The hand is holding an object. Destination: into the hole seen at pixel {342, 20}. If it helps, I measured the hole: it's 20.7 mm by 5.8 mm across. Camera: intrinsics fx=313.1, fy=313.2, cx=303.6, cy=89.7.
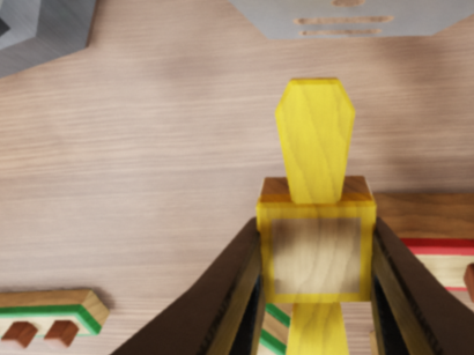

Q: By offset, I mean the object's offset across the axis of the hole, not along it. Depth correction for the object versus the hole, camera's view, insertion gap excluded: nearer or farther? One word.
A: nearer
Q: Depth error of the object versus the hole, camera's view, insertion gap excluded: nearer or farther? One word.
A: farther
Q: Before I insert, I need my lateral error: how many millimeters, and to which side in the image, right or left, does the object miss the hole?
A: 7.0 mm, left
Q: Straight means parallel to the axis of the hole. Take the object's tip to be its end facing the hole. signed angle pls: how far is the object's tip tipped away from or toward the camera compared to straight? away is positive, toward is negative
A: -12.6°
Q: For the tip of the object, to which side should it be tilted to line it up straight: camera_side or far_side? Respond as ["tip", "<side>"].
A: ["tip", "far_side"]
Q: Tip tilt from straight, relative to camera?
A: 12.6° toward the camera.
